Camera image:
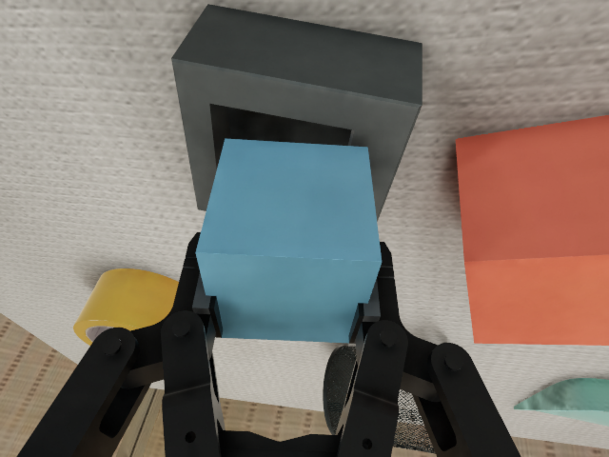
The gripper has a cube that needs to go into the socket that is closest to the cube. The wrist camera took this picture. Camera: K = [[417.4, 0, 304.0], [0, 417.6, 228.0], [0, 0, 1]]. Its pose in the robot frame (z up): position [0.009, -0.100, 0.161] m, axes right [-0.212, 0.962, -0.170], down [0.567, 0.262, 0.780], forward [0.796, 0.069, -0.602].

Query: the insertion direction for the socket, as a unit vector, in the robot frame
[0.00, 0.00, -1.00]
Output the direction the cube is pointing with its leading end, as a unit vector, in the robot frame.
[0.08, -0.13, -0.99]
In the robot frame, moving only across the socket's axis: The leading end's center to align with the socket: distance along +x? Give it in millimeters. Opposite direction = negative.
1.8
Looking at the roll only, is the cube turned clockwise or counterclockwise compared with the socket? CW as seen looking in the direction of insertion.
Counterclockwise
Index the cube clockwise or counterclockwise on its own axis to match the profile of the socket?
Clockwise
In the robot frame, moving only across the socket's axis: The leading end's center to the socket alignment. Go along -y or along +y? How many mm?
-y, 8.6 mm
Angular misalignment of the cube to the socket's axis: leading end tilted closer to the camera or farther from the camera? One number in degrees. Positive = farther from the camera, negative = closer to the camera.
4.8
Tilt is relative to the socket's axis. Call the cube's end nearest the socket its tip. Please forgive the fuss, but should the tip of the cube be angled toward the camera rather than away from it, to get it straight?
Yes
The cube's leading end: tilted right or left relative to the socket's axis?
Left
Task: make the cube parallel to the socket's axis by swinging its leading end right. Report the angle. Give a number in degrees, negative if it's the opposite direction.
7.5
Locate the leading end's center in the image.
(293, 194)
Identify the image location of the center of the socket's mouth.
(278, 169)
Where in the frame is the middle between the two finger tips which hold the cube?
(290, 246)
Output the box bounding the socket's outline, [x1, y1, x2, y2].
[209, 103, 354, 221]
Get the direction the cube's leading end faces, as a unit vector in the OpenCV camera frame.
[0.02, -0.76, 0.65]
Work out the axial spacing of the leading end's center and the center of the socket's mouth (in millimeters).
12.2 mm
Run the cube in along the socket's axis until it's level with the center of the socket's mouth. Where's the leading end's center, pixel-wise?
(299, 172)
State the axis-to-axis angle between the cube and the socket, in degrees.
8.9 degrees
